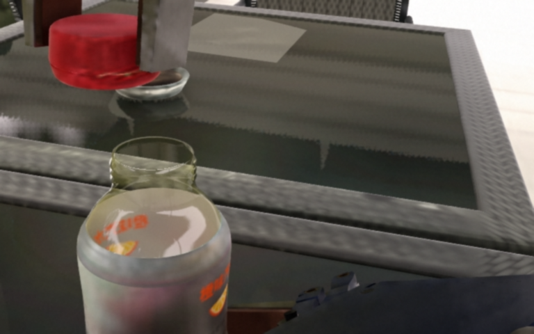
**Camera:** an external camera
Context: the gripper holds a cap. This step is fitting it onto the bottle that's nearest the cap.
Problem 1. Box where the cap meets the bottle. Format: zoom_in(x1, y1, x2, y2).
zoom_in(0, 0, 310, 310)
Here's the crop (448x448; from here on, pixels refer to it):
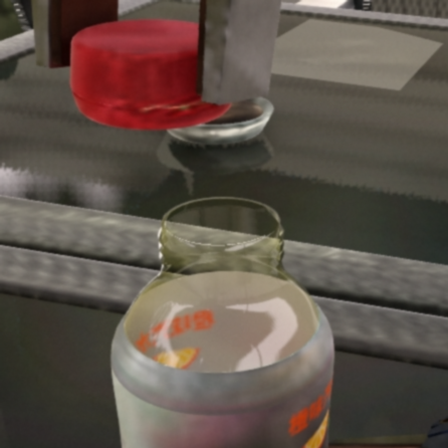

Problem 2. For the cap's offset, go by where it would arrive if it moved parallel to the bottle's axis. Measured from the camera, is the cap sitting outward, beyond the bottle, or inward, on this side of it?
Outward

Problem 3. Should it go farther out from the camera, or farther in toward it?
Farther in toward the camera, 13.3 mm.

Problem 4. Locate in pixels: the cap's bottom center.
[156, 106]

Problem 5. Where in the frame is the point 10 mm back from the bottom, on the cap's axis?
[153, 67]

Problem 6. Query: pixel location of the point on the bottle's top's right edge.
[280, 218]

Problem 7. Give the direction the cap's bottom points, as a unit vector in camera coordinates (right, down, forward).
[-0.06, 0.89, 0.45]

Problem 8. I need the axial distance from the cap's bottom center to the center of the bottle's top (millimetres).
25.8

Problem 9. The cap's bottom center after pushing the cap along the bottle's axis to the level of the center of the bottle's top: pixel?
[162, 200]
